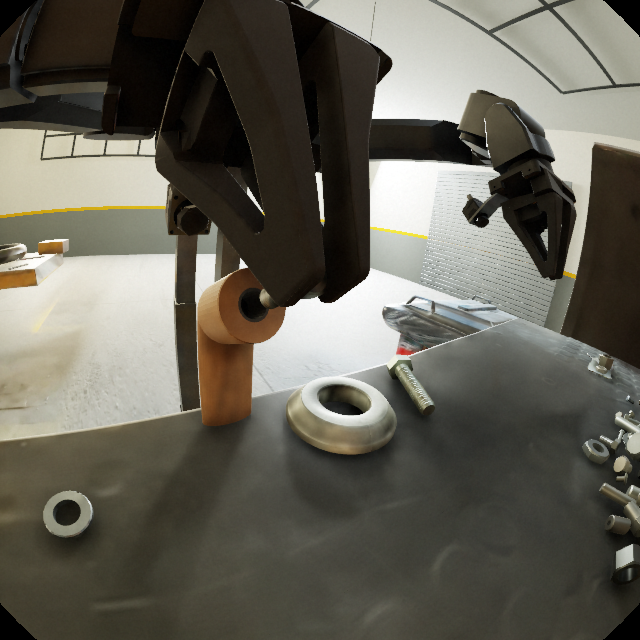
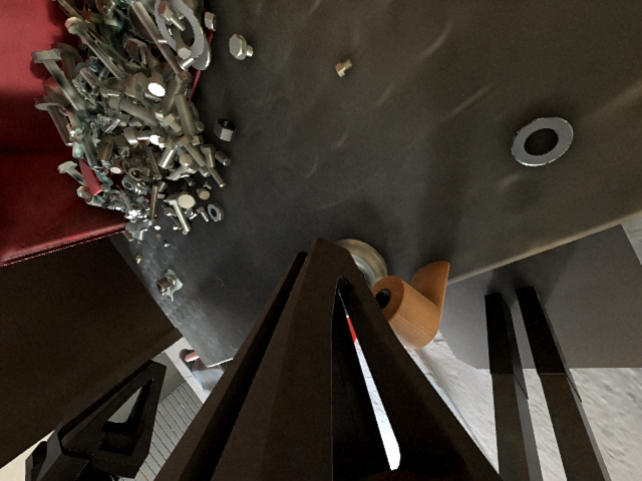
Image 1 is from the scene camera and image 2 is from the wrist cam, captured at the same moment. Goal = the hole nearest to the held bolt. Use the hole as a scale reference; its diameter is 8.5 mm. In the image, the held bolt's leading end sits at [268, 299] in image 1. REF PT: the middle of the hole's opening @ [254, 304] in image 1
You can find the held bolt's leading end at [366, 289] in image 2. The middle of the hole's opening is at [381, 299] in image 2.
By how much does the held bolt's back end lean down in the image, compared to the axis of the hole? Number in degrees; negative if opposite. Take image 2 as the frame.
3
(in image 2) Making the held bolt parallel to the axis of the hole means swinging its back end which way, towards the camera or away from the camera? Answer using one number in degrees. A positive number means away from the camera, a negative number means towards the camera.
7
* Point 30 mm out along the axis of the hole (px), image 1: [318, 288]
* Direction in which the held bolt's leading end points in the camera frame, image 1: [-0.58, 0.18, 0.80]
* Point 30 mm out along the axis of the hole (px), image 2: [325, 260]
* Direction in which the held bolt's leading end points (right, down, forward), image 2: [0.77, 0.50, 0.39]
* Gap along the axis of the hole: 8.9 mm
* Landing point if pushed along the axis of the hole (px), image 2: [382, 300]
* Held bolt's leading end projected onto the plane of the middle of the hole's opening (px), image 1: [253, 303]
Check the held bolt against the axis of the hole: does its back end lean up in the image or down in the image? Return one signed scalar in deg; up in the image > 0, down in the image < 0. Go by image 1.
7
